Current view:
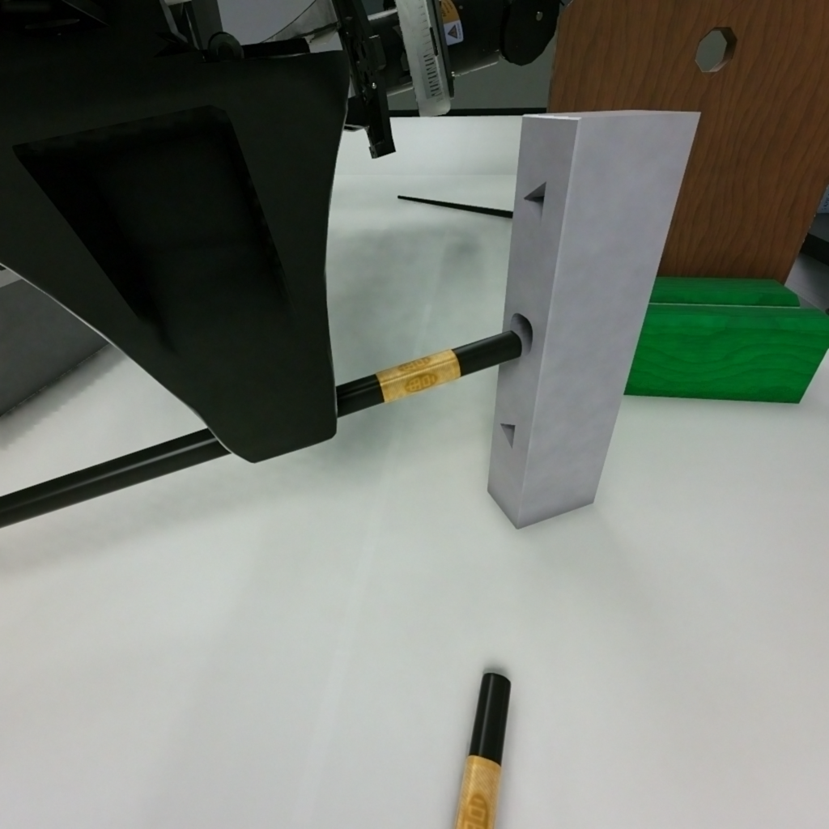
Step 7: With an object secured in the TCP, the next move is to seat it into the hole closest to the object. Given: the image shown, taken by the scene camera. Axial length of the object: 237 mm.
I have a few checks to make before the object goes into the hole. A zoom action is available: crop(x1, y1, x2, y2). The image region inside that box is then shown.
crop(420, 280, 560, 420)
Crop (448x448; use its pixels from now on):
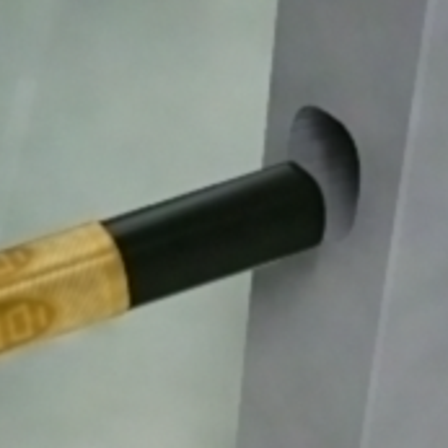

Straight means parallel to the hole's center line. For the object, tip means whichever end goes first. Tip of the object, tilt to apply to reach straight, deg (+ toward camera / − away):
-8.5°

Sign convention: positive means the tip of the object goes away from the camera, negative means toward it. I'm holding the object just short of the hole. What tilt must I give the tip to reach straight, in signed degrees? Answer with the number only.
8.5

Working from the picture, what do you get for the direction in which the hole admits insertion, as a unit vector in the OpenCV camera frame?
[0.93, -0.23, 0.30]

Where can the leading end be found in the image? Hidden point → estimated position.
(310, 201)

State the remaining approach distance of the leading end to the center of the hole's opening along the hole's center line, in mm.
1.7 mm

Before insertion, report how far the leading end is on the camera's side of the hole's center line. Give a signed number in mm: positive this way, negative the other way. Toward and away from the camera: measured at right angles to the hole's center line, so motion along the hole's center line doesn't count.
+0.4

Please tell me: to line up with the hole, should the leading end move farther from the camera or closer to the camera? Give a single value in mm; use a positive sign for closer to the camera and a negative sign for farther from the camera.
-0.4

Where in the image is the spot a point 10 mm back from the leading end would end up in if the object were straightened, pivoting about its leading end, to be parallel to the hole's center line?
(199, 224)

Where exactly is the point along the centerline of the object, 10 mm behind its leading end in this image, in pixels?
(195, 239)

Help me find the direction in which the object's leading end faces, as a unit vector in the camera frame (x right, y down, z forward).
[0.94, -0.32, 0.15]

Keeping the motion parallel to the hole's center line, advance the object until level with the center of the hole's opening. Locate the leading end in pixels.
(328, 197)

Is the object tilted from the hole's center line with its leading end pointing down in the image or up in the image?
Up

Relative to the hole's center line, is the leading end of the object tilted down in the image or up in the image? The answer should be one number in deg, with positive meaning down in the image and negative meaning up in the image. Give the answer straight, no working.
-5.9

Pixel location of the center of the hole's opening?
(321, 173)
